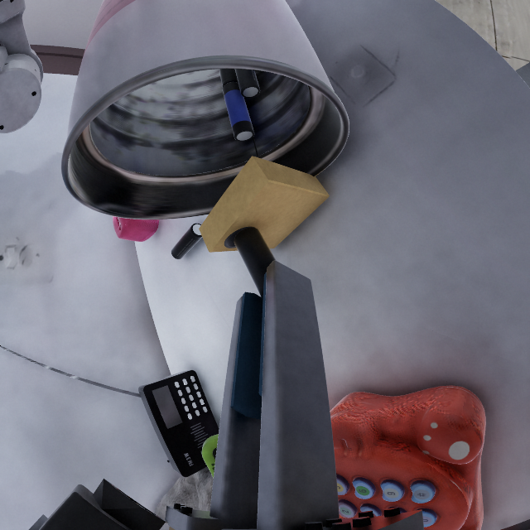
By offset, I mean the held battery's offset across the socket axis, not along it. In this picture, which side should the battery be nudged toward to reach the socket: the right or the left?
It should be nudged toward the left.
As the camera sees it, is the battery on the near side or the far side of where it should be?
the near side
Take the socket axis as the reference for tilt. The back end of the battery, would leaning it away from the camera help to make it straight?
Yes
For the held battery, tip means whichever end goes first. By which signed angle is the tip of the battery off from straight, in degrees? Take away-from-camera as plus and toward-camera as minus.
+9°
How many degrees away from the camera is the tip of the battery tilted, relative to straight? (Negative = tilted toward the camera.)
9°
